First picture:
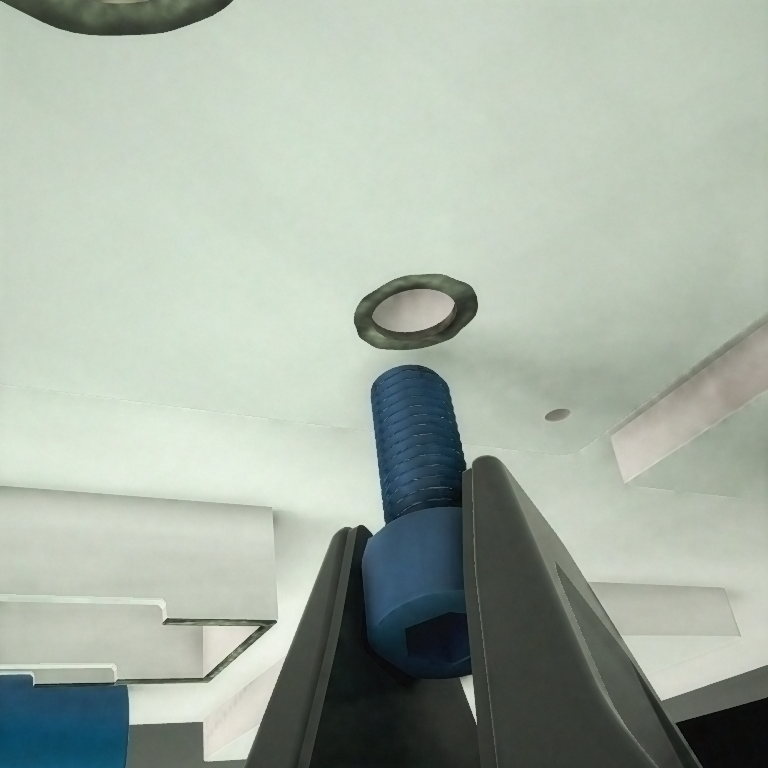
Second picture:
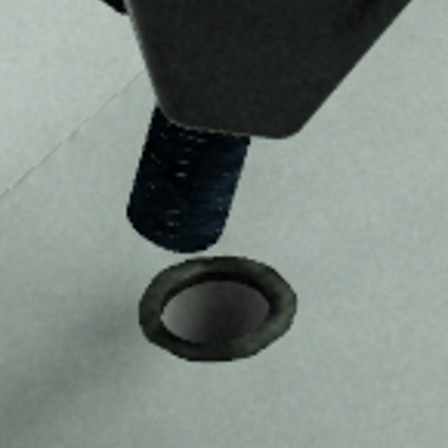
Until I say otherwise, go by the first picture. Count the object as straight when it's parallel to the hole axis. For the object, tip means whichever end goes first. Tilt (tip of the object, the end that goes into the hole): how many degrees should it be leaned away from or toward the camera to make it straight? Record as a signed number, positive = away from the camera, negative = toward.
-17°
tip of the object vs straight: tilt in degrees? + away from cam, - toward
+17°
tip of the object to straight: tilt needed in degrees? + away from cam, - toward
-17°
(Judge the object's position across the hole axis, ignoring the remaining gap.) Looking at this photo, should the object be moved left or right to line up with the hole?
It should be moved right.
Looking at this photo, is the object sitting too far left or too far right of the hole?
It's sitting too far left.
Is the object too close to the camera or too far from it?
Too far
